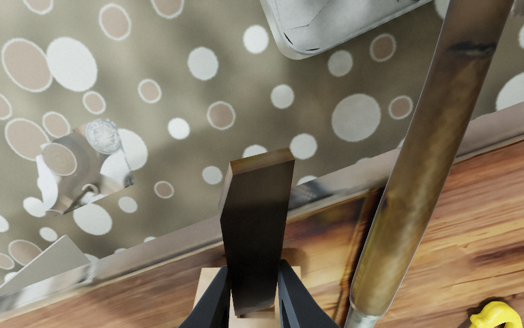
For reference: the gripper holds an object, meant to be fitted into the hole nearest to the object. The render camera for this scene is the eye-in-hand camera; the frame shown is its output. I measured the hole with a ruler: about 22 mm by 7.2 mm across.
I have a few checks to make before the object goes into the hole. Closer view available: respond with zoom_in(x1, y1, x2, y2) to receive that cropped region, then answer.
zoom_in(180, 198, 310, 328)
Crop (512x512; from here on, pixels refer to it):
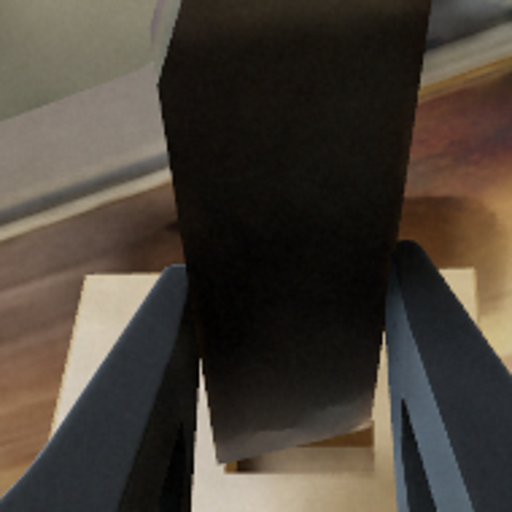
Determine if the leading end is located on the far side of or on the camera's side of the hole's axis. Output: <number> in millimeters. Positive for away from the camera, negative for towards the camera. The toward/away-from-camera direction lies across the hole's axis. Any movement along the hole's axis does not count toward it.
-3.1
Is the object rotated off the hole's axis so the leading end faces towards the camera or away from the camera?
away
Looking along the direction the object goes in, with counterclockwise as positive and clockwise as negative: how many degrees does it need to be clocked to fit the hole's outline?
-15°
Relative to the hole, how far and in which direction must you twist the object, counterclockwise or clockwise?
Twist it 15° clockwise.
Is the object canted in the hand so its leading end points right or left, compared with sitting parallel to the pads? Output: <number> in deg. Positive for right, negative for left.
-1
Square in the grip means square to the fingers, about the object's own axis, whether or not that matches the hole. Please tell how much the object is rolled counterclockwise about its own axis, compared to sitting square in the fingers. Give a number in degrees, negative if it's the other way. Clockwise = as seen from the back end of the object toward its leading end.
12
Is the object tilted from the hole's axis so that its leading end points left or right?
left
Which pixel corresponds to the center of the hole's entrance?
[299, 446]
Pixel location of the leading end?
[290, 423]
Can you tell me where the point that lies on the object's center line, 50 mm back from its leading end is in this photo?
[291, 223]
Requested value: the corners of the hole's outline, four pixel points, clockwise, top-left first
[228, 420], [373, 419], [374, 473], [224, 473]
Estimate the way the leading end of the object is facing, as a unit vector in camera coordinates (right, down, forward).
[-0.02, 0.78, 0.63]
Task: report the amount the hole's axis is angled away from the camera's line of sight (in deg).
20°
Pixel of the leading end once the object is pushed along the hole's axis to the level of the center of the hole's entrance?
[301, 470]
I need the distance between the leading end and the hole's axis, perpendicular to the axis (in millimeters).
3.2 mm
